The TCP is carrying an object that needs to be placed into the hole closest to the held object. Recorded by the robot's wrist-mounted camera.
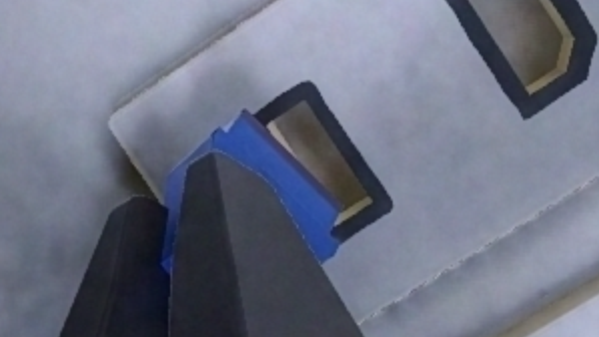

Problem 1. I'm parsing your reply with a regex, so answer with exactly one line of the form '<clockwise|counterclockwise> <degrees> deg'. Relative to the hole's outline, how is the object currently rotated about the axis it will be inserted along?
counterclockwise 10 deg

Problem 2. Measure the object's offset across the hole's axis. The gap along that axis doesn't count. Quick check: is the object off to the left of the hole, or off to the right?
It's off to the left.

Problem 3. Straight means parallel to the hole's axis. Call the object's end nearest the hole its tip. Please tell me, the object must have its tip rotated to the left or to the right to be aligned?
To the left.

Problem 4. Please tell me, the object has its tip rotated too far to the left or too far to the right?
Too far to the right.

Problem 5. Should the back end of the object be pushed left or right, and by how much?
Right, 13°

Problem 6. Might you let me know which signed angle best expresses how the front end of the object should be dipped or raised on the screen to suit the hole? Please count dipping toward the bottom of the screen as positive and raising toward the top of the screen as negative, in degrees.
+21°

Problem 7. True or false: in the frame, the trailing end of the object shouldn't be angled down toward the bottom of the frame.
True

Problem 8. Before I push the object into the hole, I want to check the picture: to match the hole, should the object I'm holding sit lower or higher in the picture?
lower
